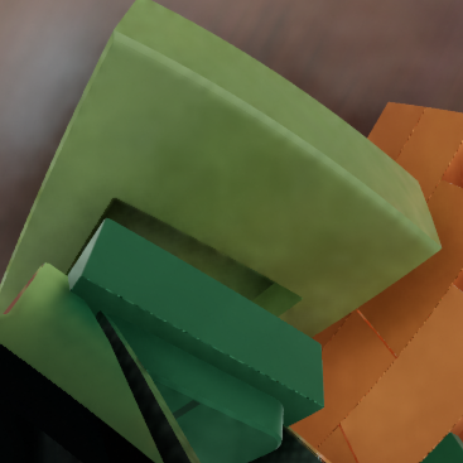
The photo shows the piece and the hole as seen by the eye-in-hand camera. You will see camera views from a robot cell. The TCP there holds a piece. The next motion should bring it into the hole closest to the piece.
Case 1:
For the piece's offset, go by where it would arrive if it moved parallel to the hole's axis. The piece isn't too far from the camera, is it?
No, it isn't.
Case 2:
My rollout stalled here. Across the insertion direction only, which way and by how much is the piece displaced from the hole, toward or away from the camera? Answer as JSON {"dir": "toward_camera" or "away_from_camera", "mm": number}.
{"dir": "toward_camera", "mm": 11}
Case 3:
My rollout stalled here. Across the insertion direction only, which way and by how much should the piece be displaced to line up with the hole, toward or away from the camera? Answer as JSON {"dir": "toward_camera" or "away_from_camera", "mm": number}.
{"dir": "away_from_camera", "mm": 11}
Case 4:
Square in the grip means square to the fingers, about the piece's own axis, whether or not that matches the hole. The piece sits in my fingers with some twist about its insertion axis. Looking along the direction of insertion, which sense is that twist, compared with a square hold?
Counterclockwise
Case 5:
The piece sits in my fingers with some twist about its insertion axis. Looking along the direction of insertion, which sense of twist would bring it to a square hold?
Clockwise
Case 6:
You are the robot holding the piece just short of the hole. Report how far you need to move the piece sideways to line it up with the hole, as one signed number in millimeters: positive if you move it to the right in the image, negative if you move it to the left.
-1 mm
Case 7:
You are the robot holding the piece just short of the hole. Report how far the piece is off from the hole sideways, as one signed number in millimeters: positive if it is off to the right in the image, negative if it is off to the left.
+1 mm
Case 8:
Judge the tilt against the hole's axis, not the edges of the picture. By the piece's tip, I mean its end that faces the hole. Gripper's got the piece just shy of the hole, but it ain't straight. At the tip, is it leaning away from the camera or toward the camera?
Away
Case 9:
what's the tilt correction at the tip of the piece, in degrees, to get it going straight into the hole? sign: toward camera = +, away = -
+6°
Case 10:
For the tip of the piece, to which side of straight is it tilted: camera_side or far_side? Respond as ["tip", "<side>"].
["tip", "far_side"]
